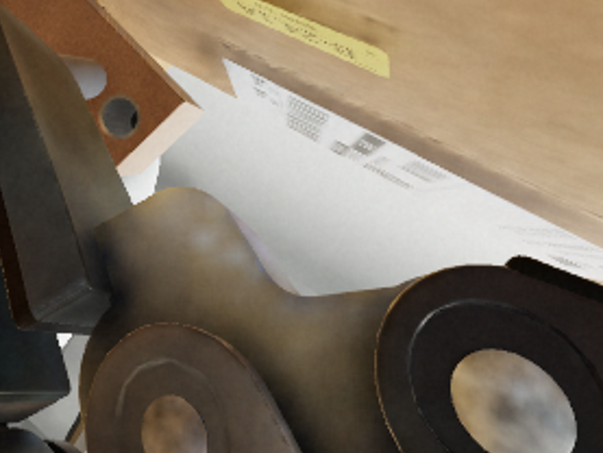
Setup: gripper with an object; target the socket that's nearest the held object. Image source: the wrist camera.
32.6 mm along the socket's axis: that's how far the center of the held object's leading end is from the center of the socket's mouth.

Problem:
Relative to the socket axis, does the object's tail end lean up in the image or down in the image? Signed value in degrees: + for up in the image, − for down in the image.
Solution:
-5

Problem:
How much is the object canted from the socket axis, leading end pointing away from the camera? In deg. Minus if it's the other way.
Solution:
11
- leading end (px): x=88, y=78
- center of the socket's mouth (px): x=119, y=116
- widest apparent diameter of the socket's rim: 38 px
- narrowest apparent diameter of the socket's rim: 35 px
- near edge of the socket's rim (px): x=137, y=122
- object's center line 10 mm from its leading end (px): x=80, y=78
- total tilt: 12°
